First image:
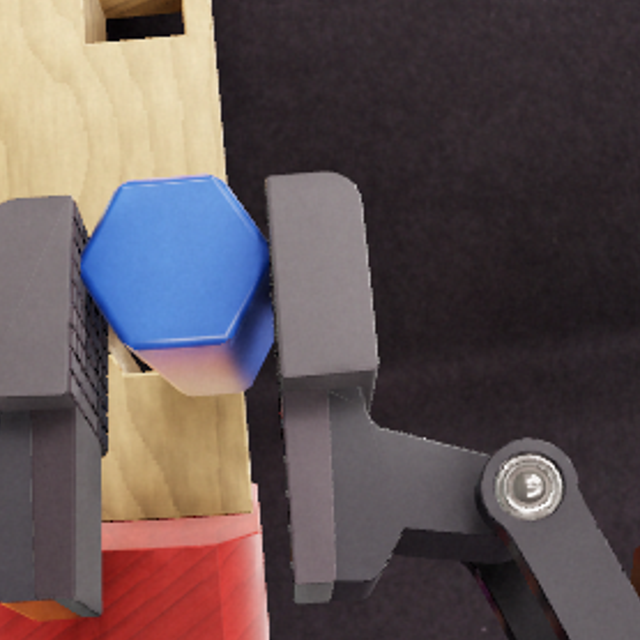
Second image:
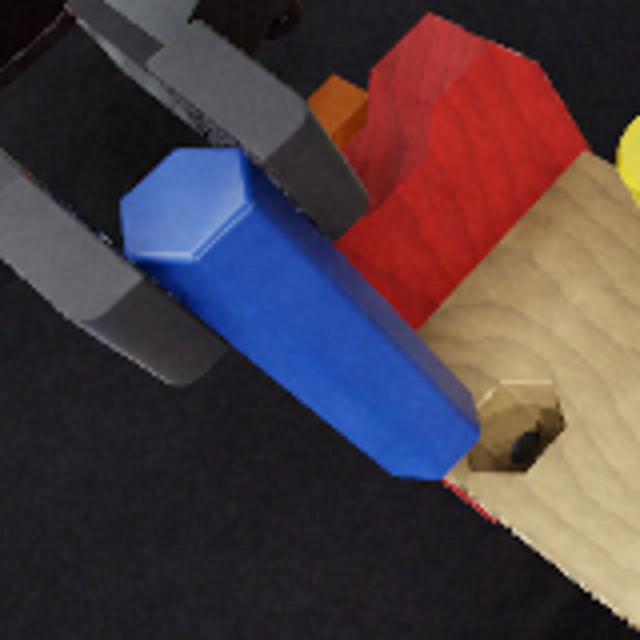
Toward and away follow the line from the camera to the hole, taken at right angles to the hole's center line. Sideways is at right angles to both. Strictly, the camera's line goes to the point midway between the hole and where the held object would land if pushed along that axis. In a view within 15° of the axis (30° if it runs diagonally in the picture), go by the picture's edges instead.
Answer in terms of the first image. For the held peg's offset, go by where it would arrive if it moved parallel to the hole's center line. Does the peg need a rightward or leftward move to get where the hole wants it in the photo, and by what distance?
Leftward, 8.6 mm
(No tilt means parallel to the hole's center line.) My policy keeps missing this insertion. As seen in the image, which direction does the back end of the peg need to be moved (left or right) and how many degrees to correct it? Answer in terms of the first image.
Right, 2 degrees
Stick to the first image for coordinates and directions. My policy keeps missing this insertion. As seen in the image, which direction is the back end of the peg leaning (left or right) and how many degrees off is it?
Left, 2 degrees
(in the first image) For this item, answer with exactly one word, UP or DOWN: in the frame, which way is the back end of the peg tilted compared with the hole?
UP
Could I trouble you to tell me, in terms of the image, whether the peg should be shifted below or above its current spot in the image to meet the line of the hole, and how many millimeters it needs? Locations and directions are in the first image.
Above, 3.6 mm
